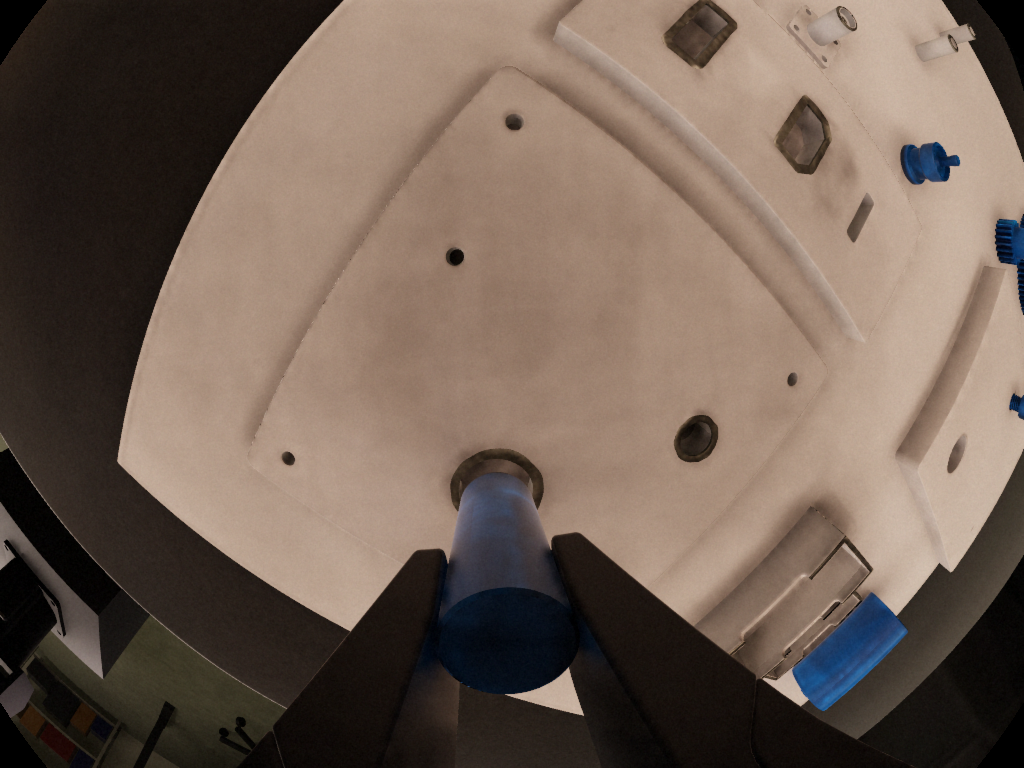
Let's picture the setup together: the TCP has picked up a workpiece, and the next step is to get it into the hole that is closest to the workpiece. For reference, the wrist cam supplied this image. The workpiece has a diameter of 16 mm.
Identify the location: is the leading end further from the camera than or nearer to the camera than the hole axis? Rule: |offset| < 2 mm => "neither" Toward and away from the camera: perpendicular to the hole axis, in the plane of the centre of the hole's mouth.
neither
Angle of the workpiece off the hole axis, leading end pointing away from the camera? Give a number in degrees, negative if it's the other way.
14
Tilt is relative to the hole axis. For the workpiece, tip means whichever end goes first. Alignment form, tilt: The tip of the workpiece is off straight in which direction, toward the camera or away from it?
The tip is off straight by 14° away from the camera.
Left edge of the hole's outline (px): (458, 493)
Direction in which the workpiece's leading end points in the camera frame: [-0.06, -0.04, 1.00]
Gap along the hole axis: 6.0 mm
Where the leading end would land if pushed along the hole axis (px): (496, 492)
